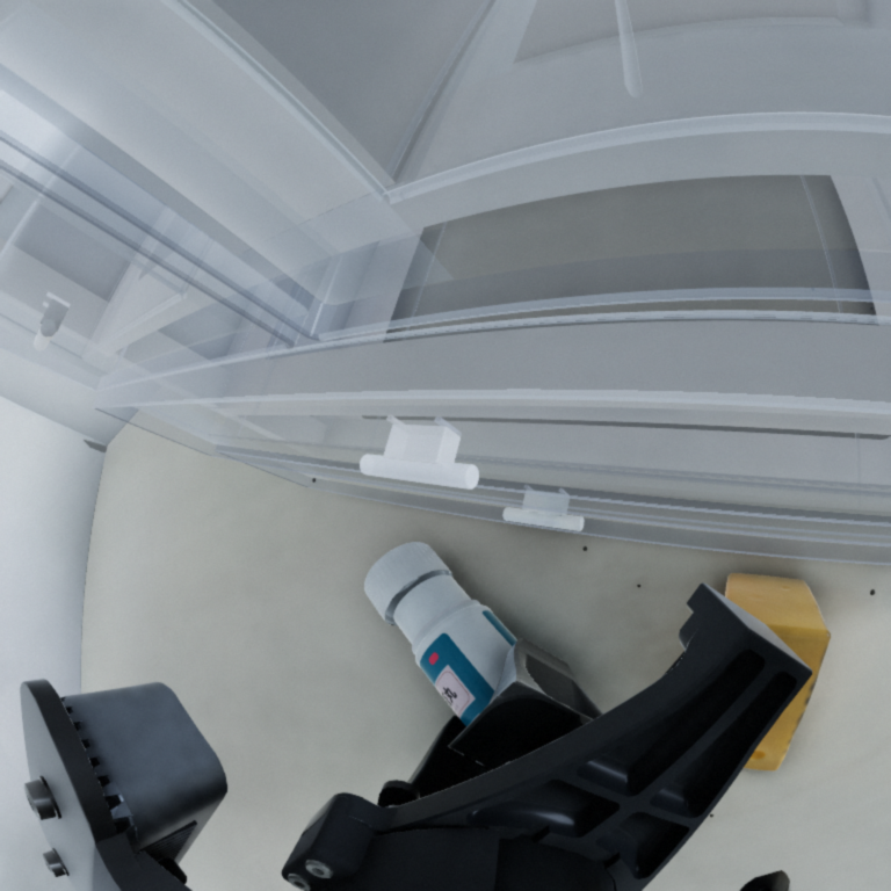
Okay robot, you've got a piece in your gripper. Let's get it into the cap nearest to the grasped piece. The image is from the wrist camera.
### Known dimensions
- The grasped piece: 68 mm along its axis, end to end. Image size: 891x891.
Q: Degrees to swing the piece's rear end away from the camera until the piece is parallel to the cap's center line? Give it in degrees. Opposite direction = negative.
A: 0.6

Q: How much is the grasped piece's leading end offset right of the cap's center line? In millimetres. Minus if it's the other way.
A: 1.1

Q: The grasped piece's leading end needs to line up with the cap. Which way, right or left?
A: Left

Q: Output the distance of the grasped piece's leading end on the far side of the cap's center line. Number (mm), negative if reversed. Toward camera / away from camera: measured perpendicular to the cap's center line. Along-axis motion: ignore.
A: -1.4
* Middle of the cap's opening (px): (419, 598)
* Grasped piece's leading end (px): (424, 601)
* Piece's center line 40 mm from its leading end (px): (483, 672)
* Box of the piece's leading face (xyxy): [393, 574, 454, 625]
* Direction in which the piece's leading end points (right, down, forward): [-0.57, -0.52, 0.63]
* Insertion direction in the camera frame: [-0.58, -0.53, 0.62]
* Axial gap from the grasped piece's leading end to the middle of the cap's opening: 2.9 mm
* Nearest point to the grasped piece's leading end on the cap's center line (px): (423, 603)
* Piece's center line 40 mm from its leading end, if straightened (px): (483, 672)
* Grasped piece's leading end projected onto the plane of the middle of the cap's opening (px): (421, 596)
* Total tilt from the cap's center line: 0.6 degrees
